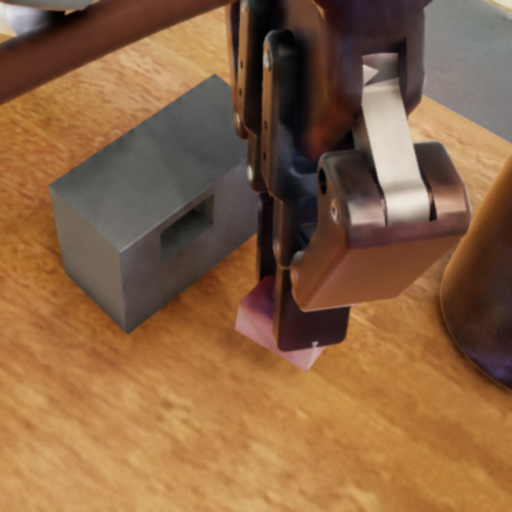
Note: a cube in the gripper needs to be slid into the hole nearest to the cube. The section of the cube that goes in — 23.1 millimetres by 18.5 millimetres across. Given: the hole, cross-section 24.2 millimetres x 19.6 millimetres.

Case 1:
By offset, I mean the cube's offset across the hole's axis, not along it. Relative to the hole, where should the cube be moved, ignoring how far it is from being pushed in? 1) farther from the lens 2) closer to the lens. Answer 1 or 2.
1
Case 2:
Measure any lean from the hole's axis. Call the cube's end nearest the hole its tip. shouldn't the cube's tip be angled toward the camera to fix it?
no
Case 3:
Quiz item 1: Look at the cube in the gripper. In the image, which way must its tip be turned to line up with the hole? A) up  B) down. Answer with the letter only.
A
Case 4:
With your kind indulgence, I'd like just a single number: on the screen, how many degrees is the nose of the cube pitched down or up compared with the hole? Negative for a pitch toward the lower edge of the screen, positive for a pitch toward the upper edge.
-4.2°
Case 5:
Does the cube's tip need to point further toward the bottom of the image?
No
